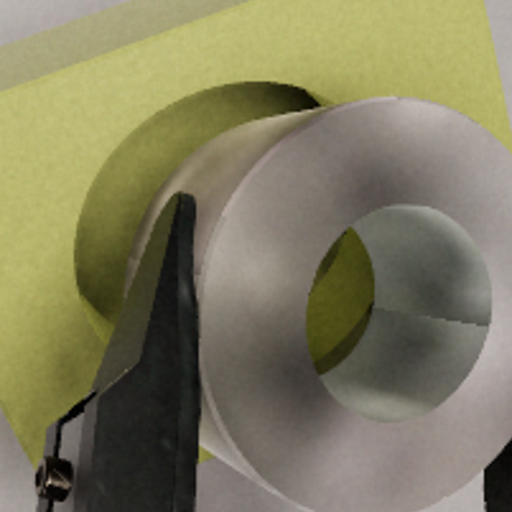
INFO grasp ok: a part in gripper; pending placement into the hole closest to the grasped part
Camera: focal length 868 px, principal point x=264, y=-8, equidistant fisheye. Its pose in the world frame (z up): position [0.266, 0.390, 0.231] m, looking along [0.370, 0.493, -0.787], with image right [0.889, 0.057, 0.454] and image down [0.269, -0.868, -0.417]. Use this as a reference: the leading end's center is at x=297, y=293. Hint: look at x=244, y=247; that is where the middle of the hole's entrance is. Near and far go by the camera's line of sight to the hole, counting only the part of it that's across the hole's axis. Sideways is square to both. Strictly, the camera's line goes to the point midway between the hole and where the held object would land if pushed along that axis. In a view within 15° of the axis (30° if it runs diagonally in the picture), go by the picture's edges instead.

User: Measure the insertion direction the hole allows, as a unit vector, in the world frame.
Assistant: [0.00, 0.53, -0.85]
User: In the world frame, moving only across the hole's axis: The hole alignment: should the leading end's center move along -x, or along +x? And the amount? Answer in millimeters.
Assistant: -x, 5.0 mm
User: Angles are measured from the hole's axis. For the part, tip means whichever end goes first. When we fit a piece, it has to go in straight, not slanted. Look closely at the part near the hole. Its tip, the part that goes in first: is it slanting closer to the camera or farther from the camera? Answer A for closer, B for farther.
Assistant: B
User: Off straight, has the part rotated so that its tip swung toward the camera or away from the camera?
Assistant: Away from the camera
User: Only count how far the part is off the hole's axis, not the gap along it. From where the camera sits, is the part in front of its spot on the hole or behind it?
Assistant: behind
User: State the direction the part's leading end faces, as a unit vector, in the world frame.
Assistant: [-0.01, 0.22, -0.97]
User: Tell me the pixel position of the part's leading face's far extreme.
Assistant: x=406, y=393
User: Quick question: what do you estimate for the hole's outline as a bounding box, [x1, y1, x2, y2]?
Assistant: [75, 82, 395, 394]
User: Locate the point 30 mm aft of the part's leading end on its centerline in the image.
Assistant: x=395, y=312
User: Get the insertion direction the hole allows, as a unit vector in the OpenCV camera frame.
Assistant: [-0.36, -0.10, 0.93]
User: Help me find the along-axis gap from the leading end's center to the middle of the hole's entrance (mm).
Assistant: 15.4 mm
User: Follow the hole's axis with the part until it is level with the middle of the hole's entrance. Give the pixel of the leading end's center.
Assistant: x=265, y=260
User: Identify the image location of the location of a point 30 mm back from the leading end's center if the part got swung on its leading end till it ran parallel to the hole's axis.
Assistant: x=377, y=374
